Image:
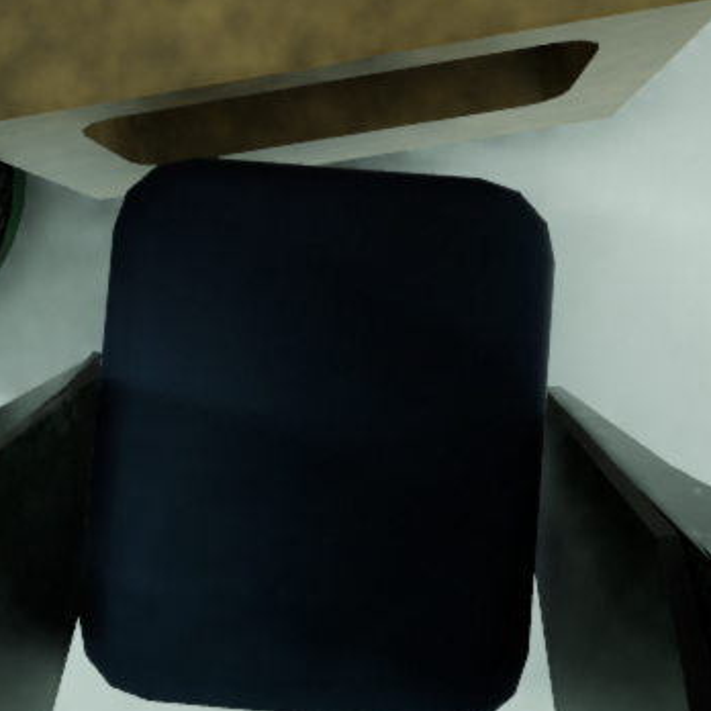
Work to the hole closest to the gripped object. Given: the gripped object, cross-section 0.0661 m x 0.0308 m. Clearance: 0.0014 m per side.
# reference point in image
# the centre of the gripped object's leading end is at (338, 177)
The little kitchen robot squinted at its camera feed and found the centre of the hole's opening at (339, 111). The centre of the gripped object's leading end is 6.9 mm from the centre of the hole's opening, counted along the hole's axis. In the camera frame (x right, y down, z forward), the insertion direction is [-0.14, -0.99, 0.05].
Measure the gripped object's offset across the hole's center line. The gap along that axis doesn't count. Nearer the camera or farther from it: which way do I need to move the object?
Nearer the camera.
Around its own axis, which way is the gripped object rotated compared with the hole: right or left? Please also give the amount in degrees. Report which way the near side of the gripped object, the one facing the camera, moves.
5° right
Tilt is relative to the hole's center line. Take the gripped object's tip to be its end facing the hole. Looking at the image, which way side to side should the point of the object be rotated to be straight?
Left
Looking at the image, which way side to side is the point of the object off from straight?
Right
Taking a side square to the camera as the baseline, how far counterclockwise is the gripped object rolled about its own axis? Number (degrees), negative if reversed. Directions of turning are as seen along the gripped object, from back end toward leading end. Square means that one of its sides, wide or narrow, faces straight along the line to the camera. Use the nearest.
0
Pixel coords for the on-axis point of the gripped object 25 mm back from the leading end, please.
(325, 333)
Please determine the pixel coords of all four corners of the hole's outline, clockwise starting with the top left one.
(66, 125), (610, 33), (562, 100), (141, 169)
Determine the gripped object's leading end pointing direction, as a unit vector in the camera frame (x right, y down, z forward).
[0.08, -1.00, 0.05]
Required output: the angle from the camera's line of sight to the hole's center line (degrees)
76
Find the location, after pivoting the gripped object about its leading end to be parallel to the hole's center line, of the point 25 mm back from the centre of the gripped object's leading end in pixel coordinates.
(360, 332)
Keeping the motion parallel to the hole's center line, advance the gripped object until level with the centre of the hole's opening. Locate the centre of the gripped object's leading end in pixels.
(332, 135)
